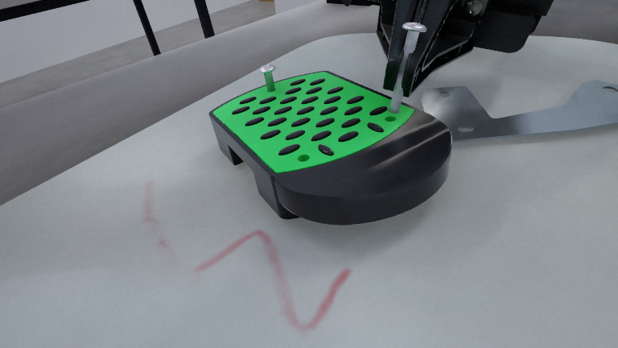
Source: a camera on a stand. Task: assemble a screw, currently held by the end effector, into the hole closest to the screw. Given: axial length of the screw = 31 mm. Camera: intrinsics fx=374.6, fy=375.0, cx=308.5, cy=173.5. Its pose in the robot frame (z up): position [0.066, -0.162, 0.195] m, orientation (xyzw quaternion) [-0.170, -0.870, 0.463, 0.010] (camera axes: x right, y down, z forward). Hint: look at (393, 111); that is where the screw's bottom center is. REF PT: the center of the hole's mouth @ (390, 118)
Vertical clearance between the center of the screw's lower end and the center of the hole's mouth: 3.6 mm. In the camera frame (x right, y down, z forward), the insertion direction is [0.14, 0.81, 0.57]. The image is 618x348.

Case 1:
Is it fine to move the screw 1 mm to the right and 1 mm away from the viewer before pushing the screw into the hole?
No. That move goes the wrong way. Tilt the screw's top 13.6° to the left and 5.5° toward the viewer, pivoting on its bottom. Move the screw 1 mm to the left and 1 mm away from the viewer. Then push it straight in.
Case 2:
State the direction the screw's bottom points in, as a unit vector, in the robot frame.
[0.25, -0.03, -0.97]
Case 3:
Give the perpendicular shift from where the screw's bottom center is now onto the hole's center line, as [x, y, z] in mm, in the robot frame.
[0.6, -1.6, 0.0]
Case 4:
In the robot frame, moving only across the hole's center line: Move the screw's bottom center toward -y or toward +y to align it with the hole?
-y
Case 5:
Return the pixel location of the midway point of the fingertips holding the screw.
(402, 74)
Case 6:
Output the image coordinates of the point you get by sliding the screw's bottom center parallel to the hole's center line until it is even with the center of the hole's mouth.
(393, 120)
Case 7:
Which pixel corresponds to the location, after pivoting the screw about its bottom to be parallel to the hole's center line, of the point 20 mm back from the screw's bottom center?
(393, 58)
